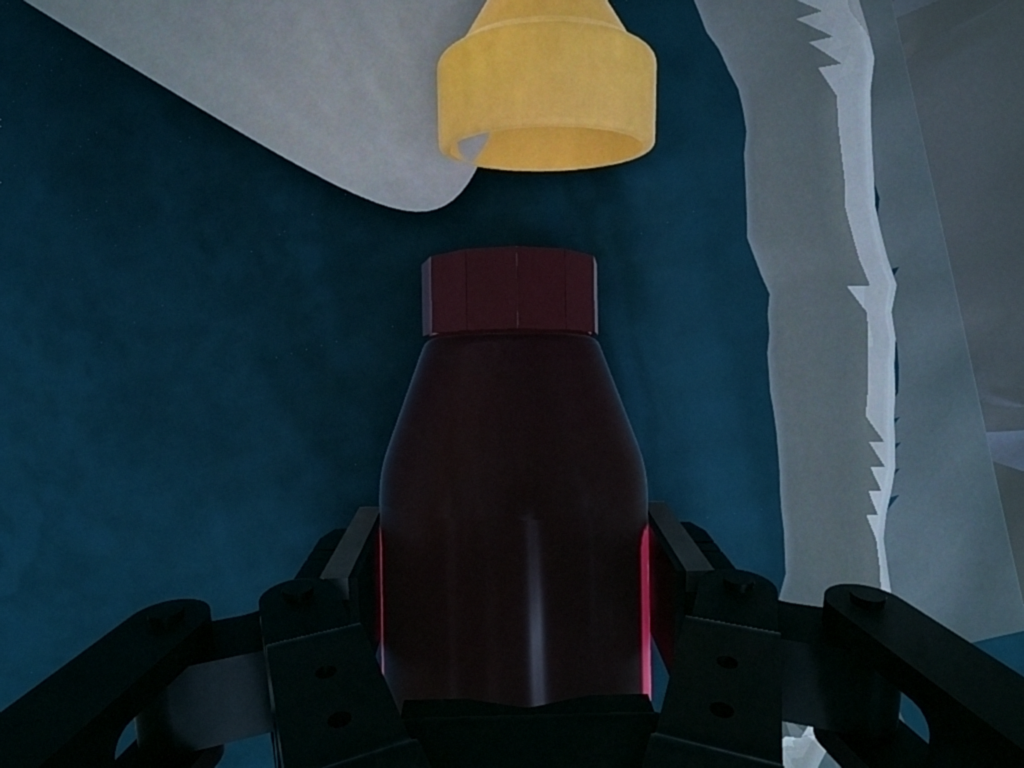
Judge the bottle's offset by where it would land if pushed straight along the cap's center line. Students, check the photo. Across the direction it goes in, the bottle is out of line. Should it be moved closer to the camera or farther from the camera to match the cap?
Closer
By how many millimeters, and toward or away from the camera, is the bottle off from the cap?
4.0 mm away from the camera.
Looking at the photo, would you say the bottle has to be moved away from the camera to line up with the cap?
No
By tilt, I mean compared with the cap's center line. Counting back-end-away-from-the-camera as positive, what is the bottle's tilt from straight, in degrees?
-7.4 degrees
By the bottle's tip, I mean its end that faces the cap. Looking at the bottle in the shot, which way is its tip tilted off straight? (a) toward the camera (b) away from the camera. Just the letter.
b
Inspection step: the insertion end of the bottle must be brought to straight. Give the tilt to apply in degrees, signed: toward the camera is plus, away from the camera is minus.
7.4°
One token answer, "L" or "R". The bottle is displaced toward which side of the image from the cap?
L
